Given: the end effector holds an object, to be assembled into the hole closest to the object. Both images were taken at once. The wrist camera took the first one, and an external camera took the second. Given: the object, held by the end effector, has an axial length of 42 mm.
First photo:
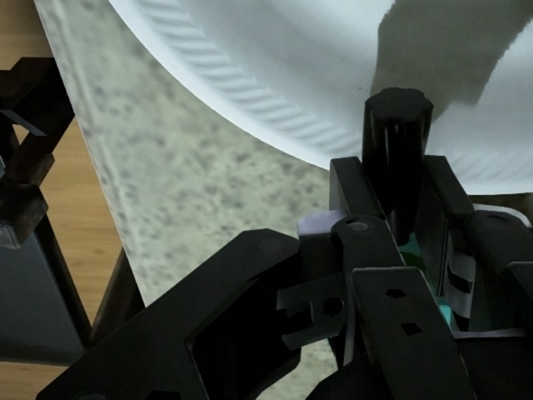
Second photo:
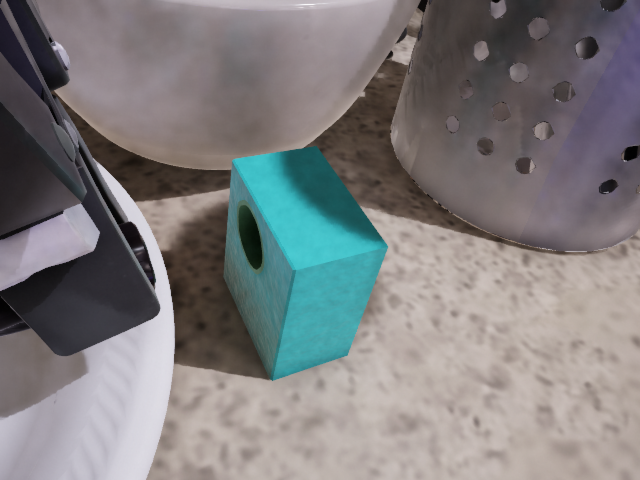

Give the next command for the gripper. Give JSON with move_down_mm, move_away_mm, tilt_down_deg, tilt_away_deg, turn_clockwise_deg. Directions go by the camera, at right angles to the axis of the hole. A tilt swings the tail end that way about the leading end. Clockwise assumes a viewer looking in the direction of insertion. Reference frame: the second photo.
{"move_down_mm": 0.8, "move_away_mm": 13.6, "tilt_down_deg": -3, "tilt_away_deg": -4, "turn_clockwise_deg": 0}
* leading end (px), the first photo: [384, 232]
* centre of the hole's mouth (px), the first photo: [404, 270]
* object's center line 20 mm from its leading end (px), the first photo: [389, 174]
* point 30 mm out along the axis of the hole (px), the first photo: [413, 202]
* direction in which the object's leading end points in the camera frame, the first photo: [0.05, 0.79, 0.61]
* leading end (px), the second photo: [147, 256]
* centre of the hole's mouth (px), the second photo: [249, 237]
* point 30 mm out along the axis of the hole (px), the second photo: [132, 263]
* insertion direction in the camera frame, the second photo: [0.89, -0.21, 0.41]
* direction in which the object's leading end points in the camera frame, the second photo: [0.90, -0.26, 0.35]
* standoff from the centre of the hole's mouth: 28 mm
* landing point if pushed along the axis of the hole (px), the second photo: [265, 230]
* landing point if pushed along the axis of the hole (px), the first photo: [378, 295]
